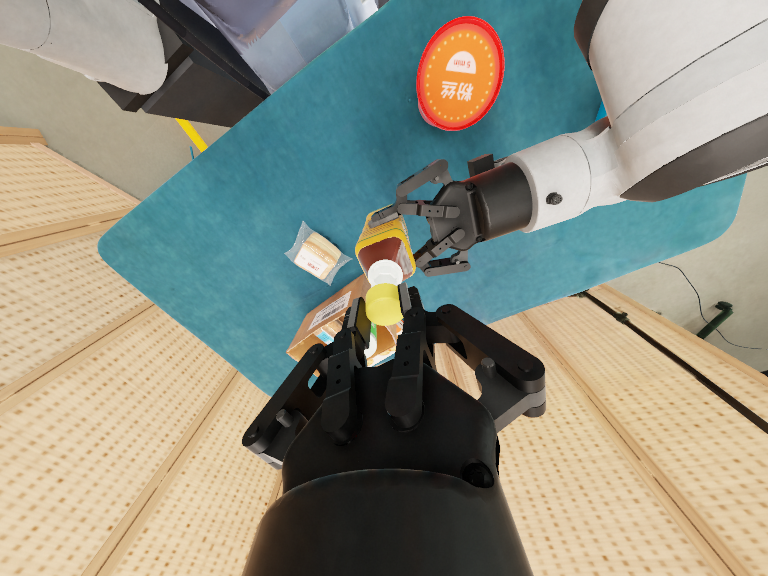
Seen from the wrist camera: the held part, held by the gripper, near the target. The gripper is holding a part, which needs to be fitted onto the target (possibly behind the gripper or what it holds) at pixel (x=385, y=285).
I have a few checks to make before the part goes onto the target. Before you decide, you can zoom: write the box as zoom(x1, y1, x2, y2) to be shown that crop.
zoom(330, 230, 430, 330)
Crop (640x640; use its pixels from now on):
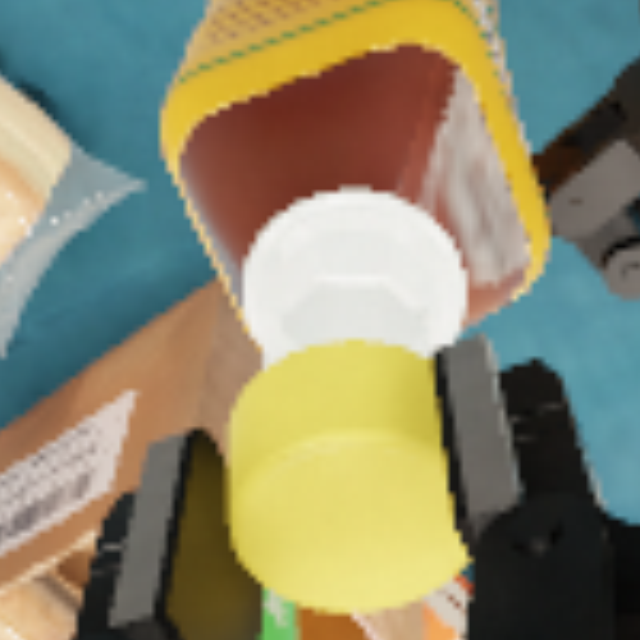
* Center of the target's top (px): [352, 353]
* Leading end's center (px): [350, 433]
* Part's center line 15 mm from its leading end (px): [356, 517]
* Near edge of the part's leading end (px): [354, 338]
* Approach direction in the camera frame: [0.02, -0.50, 0.86]
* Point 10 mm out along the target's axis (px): [351, 390]
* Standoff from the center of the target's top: 1.7 cm
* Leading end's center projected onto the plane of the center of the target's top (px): [352, 366]
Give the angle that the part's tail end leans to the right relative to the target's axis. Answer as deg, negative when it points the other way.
4
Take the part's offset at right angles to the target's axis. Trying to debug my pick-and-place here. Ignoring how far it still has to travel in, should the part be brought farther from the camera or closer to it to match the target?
Closer
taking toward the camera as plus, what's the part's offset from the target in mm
-2 mm
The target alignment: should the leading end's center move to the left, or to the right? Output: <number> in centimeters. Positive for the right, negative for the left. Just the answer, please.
0.0
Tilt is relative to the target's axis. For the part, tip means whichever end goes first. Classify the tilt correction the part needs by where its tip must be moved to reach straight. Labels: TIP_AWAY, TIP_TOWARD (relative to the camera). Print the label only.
TIP_AWAY
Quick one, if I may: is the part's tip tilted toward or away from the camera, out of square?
Toward
